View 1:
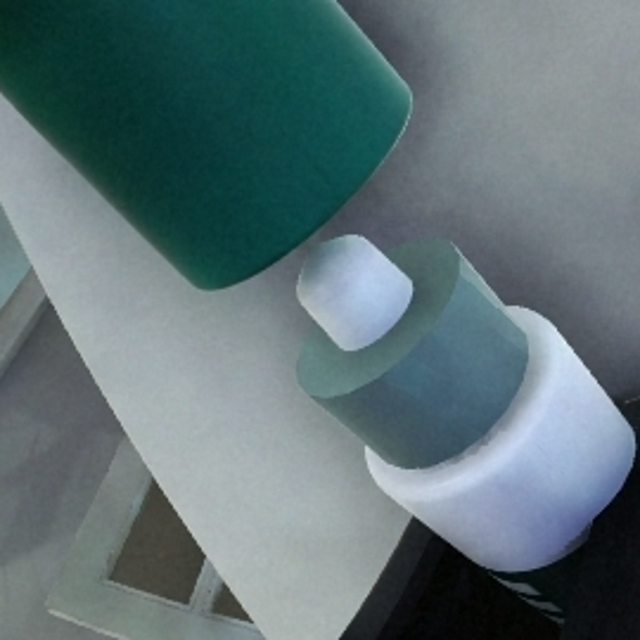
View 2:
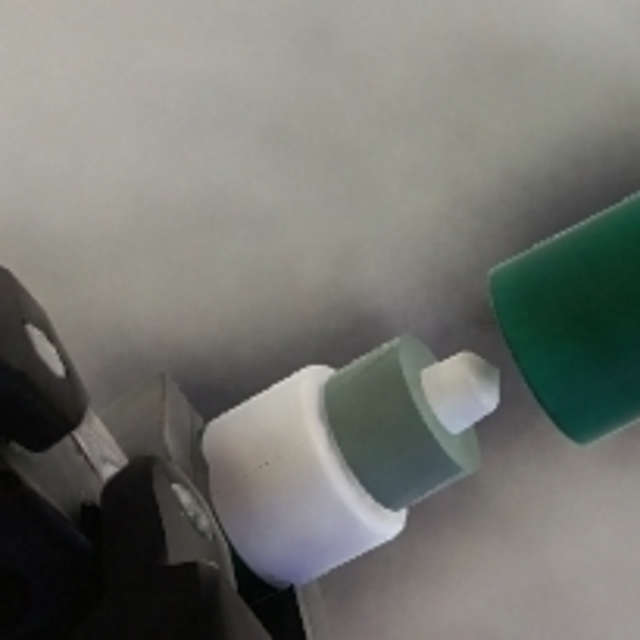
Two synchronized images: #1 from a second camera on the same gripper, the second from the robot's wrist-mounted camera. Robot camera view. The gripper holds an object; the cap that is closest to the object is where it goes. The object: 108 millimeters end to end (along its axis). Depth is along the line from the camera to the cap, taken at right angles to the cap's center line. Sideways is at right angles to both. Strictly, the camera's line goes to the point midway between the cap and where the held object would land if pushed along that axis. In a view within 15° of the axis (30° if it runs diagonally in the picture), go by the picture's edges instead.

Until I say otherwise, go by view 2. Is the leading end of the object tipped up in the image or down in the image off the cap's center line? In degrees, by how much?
up, 1 deg
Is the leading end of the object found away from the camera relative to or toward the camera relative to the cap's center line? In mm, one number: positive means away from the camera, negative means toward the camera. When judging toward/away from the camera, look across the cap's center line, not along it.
-2
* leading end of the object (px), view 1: [309, 246]
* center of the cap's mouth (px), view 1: [299, 184]
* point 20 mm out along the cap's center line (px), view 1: [472, 372]
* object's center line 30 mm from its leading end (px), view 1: [543, 483]
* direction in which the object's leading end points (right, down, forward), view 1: [-0.62, -0.65, -0.45]
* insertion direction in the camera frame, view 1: [-0.61, -0.64, -0.47]
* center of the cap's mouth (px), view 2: [537, 356]
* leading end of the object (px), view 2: [499, 369]
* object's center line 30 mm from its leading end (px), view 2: [244, 507]
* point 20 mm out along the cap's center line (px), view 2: [362, 445]
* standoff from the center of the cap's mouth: 3 mm
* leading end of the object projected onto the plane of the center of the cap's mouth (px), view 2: [529, 354]
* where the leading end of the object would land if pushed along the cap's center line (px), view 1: [275, 210]
